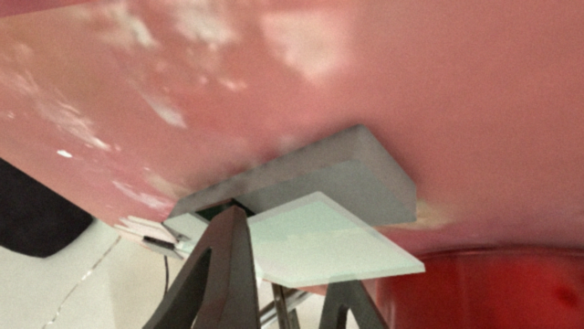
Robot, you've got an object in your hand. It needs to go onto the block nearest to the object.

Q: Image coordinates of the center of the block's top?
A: (312, 208)
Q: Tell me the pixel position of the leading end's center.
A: (300, 253)
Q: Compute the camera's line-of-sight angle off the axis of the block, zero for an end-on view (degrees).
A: 61.9
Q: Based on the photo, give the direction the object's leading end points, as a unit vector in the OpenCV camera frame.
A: [0.09, -0.78, 0.62]
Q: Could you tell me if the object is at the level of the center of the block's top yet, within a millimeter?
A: no
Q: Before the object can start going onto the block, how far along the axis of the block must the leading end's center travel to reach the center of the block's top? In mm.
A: 32.2 mm
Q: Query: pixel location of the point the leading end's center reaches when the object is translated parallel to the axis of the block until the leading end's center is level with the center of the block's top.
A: (316, 189)
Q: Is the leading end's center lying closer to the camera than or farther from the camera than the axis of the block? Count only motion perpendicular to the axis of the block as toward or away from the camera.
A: closer
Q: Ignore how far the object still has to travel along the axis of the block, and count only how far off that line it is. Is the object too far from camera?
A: No
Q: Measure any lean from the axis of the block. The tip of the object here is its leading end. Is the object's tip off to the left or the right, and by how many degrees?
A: The left, 10.4°
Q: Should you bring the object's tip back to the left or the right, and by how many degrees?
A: The right, 10.4°
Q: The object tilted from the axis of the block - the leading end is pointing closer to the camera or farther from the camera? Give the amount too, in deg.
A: 1.4 deg farther
